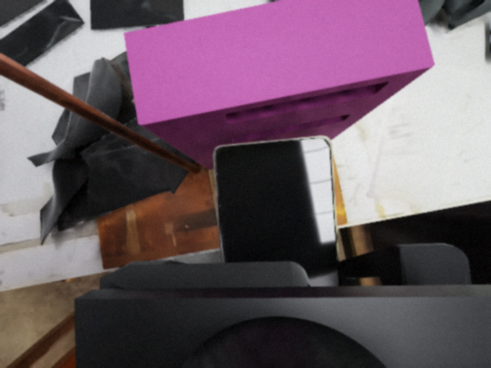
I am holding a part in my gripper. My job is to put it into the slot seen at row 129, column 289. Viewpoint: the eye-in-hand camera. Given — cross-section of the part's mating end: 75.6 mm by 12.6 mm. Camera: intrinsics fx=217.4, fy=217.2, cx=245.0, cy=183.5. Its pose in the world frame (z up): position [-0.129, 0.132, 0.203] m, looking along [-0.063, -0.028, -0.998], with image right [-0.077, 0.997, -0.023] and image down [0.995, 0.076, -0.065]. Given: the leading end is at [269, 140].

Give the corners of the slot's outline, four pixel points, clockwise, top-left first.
[231, 137], [352, 113], [343, 121], [233, 143]
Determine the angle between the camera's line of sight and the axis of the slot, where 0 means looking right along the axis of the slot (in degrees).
75
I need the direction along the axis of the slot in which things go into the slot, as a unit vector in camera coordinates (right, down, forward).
[-0.19, -0.98, 0.07]
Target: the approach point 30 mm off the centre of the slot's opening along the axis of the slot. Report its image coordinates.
[298, 173]
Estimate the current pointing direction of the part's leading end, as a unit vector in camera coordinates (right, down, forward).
[-0.08, -1.00, -0.03]
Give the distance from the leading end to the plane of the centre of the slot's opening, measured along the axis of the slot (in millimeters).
5.5
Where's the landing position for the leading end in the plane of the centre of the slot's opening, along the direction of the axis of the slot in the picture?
[267, 132]
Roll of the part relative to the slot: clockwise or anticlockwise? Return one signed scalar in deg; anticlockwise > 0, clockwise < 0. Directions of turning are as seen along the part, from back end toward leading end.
+7
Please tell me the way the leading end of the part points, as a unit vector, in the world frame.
[-0.98, -0.15, 0.10]
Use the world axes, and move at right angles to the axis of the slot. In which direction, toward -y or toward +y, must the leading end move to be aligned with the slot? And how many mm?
14.5 mm +y
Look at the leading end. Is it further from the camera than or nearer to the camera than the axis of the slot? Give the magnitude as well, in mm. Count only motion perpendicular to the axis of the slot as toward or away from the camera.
Unclear from this view: probably between 8.0 mm nearer and 3.0 mm further. A closer look or another angle would help.
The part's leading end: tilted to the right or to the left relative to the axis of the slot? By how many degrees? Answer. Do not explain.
7° right
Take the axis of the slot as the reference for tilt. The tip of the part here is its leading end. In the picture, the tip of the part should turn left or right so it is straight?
left
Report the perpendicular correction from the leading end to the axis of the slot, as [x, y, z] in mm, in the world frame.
[-4.0, 14.5, -1.6]
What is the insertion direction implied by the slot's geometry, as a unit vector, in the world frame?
[-0.96, -0.26, 0.00]
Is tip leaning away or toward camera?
toward
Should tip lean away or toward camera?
away
